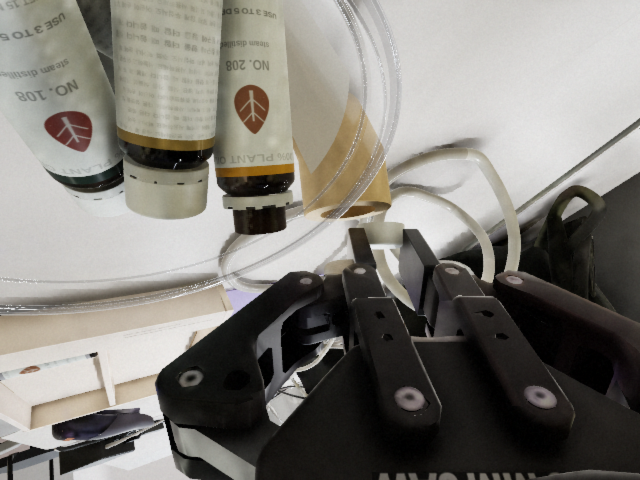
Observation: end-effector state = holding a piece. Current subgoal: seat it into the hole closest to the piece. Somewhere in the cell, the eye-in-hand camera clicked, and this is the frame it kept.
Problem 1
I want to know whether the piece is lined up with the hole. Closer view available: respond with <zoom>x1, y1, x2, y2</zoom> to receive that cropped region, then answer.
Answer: <zoom>300, 130, 530, 360</zoom>
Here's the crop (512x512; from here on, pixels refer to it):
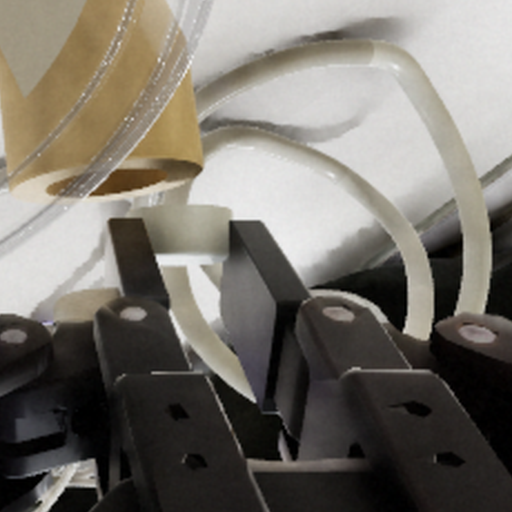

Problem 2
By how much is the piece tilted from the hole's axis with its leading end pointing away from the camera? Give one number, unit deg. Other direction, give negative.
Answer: -0.1

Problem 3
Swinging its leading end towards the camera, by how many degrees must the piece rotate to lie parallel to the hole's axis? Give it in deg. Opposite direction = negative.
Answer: -0.1

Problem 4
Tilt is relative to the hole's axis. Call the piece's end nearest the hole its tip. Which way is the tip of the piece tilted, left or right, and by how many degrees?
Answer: Right, 6.7 degrees

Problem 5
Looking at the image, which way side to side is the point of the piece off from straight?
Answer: Right

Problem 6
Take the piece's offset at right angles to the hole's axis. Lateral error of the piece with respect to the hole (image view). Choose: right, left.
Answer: Right

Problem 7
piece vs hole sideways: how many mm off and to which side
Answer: 14.2 mm, right
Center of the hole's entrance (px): (106, 183)
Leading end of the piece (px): (179, 212)
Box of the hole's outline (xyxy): [45, 168, 167, 197]
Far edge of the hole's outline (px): (110, 194)
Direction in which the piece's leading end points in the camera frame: [0.00, -0.99, 0.12]
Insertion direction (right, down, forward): [-0.11, -0.98, 0.14]
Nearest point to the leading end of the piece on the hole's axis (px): (111, 221)
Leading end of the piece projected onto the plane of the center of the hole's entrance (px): (174, 174)
